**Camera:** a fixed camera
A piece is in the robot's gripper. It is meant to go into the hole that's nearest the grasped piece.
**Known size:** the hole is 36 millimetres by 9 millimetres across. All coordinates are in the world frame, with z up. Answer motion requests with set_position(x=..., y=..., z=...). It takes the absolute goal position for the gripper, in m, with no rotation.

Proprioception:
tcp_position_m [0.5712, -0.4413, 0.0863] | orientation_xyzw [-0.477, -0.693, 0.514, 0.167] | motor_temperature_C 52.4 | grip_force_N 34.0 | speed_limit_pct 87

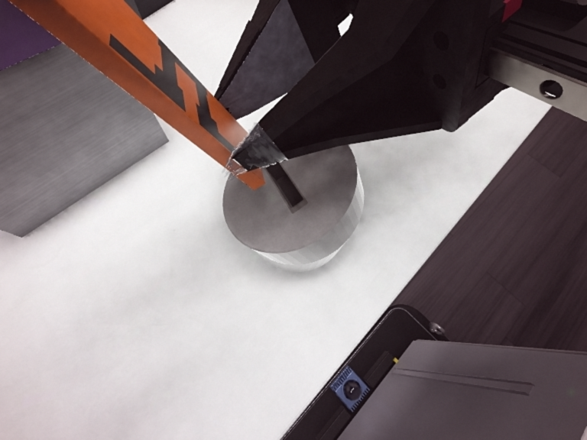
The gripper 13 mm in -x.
set_position(x=0.5582, y=-0.4413, z=0.0863)
